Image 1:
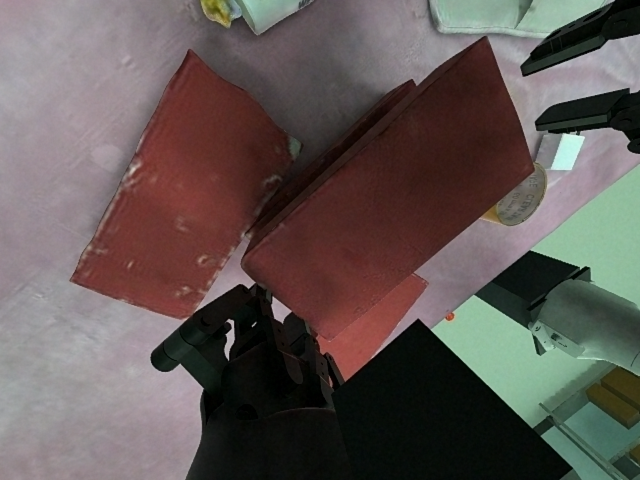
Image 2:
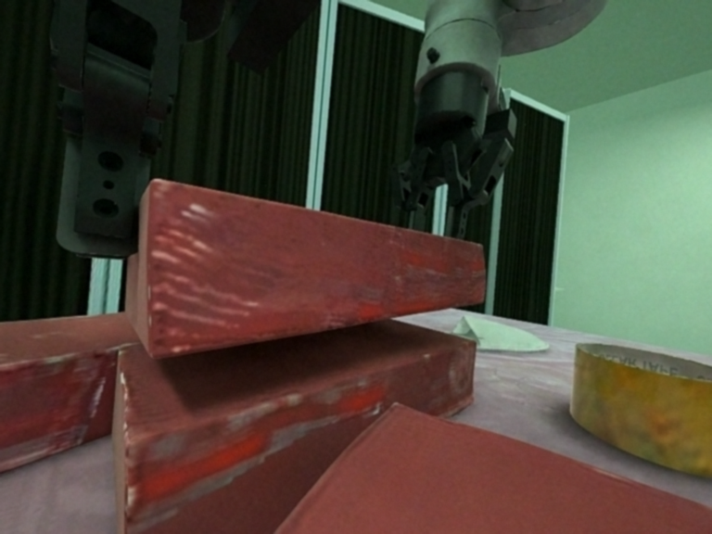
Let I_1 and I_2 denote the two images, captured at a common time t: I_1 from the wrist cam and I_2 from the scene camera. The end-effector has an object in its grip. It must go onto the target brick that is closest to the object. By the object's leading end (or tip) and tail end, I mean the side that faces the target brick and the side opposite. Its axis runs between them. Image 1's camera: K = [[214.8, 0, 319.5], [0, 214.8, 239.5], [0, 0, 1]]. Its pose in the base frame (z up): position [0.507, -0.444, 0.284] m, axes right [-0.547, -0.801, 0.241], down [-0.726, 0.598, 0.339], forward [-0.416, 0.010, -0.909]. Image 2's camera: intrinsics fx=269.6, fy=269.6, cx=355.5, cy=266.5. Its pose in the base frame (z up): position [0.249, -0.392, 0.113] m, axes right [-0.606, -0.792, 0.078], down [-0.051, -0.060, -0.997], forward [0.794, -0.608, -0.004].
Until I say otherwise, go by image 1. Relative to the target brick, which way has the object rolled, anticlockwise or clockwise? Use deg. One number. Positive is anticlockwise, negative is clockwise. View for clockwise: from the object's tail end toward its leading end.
1
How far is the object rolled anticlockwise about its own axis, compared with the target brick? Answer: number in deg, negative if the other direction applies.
1
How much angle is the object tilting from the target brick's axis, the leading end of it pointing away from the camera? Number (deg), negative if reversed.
4
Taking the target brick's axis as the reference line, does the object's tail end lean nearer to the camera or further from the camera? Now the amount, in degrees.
Nearer, 4 degrees
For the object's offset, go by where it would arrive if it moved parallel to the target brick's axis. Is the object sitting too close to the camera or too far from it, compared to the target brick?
Too far
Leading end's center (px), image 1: (371, 203)
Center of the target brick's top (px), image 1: (356, 199)
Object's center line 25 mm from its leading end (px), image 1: (381, 208)
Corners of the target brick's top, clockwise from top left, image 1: (239, 232), (414, 74), (456, 170), (311, 296)
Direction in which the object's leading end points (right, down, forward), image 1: [-0.18, -0.32, 0.93]
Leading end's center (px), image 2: (341, 307)
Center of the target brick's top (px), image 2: (331, 340)
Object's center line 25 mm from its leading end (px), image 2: (342, 274)
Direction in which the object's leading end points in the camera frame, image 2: [-0.01, 1.00, -0.02]
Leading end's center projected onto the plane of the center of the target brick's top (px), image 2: (339, 341)
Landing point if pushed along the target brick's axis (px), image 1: (361, 199)
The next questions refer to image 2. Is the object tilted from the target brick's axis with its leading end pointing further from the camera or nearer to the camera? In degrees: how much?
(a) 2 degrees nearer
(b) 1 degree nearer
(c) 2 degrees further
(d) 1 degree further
a
